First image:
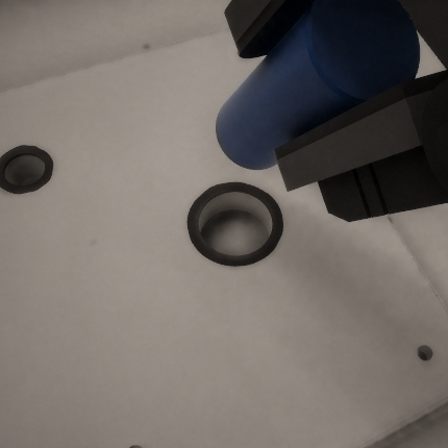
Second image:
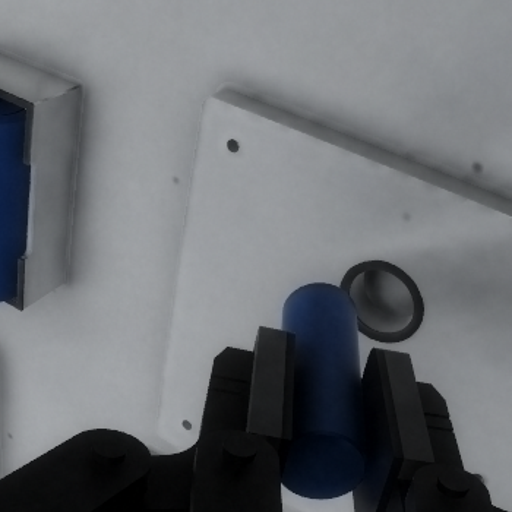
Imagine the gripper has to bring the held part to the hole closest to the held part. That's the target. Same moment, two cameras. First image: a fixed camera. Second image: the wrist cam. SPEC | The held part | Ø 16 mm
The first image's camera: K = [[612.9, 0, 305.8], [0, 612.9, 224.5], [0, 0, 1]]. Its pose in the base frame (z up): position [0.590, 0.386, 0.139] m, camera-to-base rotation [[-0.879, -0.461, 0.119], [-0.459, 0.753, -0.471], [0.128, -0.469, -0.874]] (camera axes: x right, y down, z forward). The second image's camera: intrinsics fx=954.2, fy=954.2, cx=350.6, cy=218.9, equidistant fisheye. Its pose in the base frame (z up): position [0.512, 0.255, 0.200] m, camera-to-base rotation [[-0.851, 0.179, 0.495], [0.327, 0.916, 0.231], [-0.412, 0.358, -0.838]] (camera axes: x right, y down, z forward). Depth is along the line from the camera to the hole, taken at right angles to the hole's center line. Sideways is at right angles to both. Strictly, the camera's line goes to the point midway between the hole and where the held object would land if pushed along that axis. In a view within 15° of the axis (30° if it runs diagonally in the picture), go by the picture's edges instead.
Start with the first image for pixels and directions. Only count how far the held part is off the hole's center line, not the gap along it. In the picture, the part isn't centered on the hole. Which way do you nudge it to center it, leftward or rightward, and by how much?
Leftward, 2 mm
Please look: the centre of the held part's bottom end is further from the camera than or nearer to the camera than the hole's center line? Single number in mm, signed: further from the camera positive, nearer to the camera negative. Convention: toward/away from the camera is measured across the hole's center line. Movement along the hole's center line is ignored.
9
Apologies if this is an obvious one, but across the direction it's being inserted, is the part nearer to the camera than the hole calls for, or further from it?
further
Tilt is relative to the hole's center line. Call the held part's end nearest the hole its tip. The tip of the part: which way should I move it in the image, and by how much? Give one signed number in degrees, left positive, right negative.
-14.6°
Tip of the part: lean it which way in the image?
Right
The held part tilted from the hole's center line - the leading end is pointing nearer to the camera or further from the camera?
further
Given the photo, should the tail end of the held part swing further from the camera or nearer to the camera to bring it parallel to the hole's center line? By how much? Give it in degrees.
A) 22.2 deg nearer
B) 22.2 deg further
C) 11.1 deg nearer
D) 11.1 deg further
B
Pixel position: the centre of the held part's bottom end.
[254, 131]
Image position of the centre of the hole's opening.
[235, 222]
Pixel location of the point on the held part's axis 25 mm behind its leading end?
[297, 97]
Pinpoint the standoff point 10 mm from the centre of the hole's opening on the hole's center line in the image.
[237, 200]
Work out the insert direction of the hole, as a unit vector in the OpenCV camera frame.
[-0.13, 0.47, 0.87]
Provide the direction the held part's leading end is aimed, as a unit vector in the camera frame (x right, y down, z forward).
[-0.36, 0.08, 0.93]
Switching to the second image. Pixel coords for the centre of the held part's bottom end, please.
[319, 313]
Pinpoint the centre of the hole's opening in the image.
[380, 302]
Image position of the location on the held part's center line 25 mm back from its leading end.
[319, 381]
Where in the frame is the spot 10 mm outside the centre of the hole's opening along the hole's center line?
[363, 320]
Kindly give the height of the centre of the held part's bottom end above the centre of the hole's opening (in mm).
23
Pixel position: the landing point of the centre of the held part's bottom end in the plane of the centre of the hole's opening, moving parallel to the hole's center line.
[362, 269]
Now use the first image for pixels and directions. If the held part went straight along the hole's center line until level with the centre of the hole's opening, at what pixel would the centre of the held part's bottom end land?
[248, 191]
